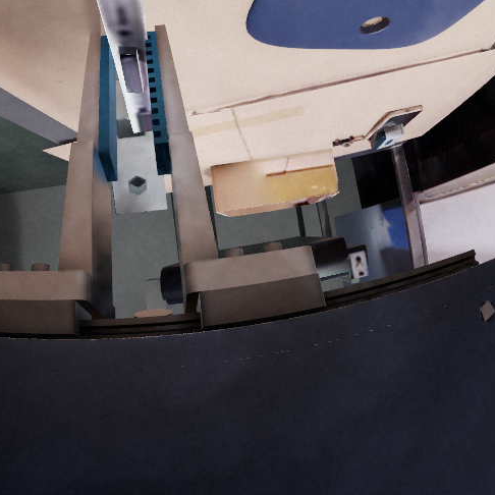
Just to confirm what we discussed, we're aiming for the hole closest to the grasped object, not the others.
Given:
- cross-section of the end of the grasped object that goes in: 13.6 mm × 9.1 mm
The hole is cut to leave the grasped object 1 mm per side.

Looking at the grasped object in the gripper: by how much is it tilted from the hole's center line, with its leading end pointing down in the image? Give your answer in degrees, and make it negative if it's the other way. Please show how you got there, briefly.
Leading end at (145, 124)
50 mm back along its center line: (137, 80)
If it were straight, that would be at (148, 122)
The difference has a component of 42.1 px up in the image
At about 2.45 px/mm, that's 42.1 / 2.45 = 17.2 mm
Its tail end leans asin(17.2 / 50) = 20° that way, so its leading end points down in the image
Final answer: 20
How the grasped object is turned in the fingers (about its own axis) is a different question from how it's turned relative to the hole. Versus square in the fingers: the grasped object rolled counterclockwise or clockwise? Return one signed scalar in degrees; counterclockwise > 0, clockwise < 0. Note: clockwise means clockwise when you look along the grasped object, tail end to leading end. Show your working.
Across its leading end, its midline runs from (132, 126) to (158, 123)
Square in the fingers, that would run from (132, 126) to (158, 123)
So it's rolled about 0°
Final answer: 0
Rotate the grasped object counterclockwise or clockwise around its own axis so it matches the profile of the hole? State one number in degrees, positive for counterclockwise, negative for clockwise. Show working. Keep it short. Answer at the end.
Across its leading end, its midline runs from (132, 126) to (158, 123)
Matched to the hole, that would run from (133, 126) to (158, 123)
So it's rolled about 1° clockwise
Final answer: 1
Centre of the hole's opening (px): (130, 127)
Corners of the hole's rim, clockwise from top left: (115, 118), (143, 115), (146, 135), (117, 139)
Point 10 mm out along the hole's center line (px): (130, 127)
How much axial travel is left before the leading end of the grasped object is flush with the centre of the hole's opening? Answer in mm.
Unclear when looking along the axis: roughly 0 to 16 mm. A look from the side would settle it.
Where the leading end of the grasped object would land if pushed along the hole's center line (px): (145, 125)
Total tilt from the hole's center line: 21°
